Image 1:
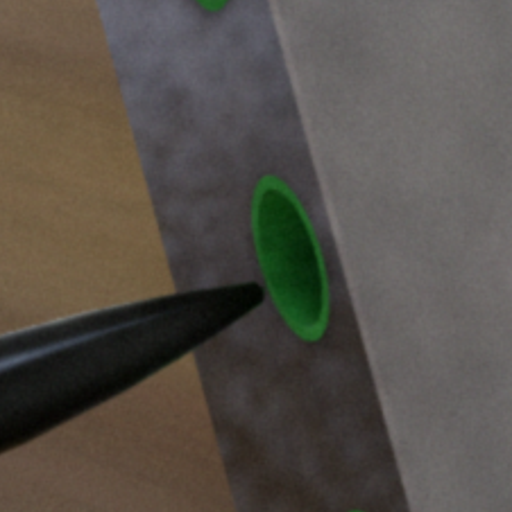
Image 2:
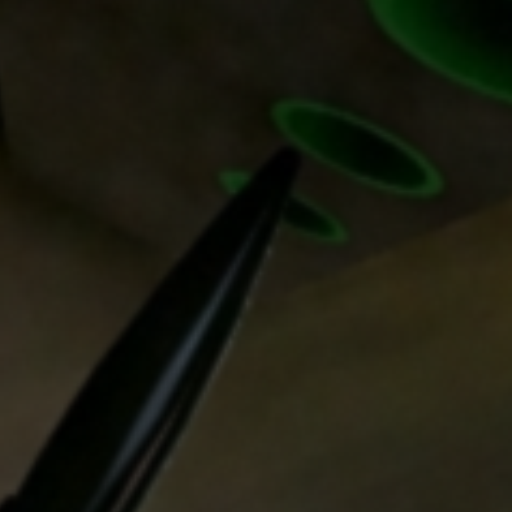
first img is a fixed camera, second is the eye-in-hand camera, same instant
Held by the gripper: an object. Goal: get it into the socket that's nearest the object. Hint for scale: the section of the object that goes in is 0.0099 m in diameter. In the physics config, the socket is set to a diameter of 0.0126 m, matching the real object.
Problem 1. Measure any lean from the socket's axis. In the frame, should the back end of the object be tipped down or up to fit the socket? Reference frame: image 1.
up
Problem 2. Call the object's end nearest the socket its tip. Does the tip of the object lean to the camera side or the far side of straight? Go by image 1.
It leans to the camera side, by 3°.
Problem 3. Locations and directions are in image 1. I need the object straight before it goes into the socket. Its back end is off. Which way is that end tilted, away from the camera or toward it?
Away from the camera.
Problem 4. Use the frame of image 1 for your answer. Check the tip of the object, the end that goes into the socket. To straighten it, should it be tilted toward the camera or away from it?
Away from it
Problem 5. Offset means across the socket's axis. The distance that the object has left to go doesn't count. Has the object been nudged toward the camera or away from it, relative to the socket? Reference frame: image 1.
Away from it
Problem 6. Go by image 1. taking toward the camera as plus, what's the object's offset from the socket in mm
-4.3 mm
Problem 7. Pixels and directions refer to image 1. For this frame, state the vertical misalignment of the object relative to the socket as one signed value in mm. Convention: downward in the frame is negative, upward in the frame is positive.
-2.1 mm
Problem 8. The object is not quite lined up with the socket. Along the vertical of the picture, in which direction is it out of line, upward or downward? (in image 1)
Downward
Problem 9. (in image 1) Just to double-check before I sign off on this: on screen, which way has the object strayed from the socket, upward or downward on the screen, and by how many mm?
Downward, 2.1 mm
